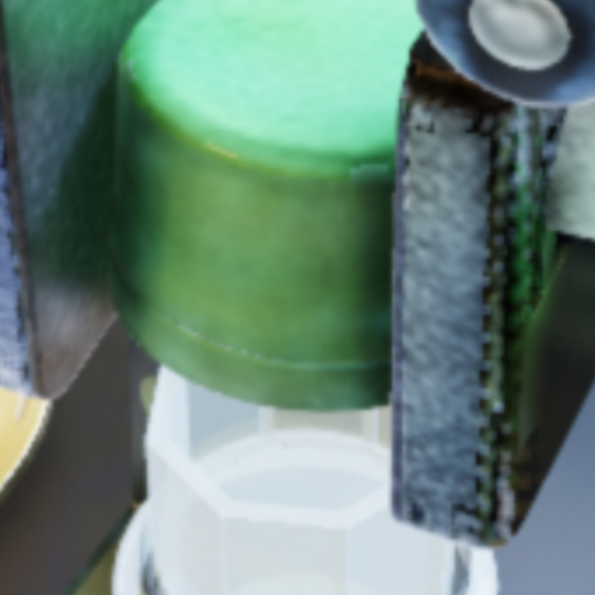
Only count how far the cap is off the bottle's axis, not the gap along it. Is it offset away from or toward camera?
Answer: Away

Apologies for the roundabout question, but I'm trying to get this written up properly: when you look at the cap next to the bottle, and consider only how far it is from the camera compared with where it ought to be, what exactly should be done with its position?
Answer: Move it closer to the camera

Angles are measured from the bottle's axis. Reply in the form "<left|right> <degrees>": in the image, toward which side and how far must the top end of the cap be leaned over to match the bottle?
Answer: left 3

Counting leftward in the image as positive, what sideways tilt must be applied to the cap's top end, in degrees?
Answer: 3°

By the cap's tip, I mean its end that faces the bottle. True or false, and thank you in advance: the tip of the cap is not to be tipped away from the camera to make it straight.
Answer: False

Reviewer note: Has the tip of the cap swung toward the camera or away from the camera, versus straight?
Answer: The tip has swung 8° toward the camera.

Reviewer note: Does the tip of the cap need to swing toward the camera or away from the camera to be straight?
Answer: The tip needs to swing 8° away from the camera.
